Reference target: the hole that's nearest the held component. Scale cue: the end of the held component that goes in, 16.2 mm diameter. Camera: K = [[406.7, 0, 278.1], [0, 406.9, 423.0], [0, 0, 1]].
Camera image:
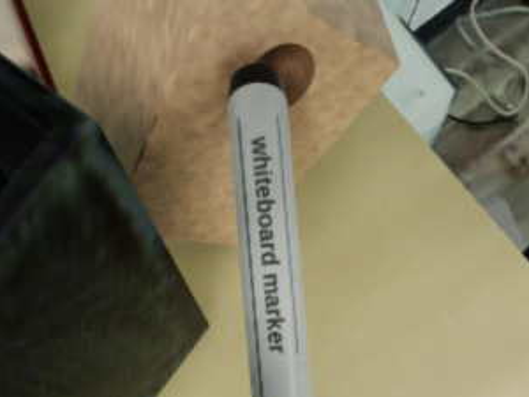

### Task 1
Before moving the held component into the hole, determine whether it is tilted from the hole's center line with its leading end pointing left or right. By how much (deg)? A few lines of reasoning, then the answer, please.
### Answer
Leading end at (255, 83)
50 mm back along its center line: (270, 268)
If it were straight, that would be at (312, 255)
The difference has a component of 44.3 px left
At about 3.81 px/mm, that's 44.3 / 3.81 = 11.6 mm
Its rear end leans asin(11.6 / 50) = 13° that way, so its leading end points right
So: 13° right
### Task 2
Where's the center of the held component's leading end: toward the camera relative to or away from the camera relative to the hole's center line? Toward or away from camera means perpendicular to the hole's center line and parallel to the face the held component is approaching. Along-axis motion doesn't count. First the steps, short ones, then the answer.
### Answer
Leading end at (255, 83), hole at (280, 80)
Gap along the axis ≈ 4.3 mm
Pushed straight in, it lands at (250, 69)
Its miss has a component of 24.9 px toward the camera
Scale that way ≈ 3.09 px/mm
Offset = 24.9 / 3.09 = 8.1 mm
So: Toward
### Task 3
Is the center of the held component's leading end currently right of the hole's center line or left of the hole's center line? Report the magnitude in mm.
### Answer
6.6 mm left
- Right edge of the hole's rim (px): (314, 61)
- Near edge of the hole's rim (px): (270, 48)
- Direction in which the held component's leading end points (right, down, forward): [-0.08, -1.00, 0.00]
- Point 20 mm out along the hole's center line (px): (301, 144)
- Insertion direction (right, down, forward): [-0.31, -0.95, 0.06]
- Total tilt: 13°
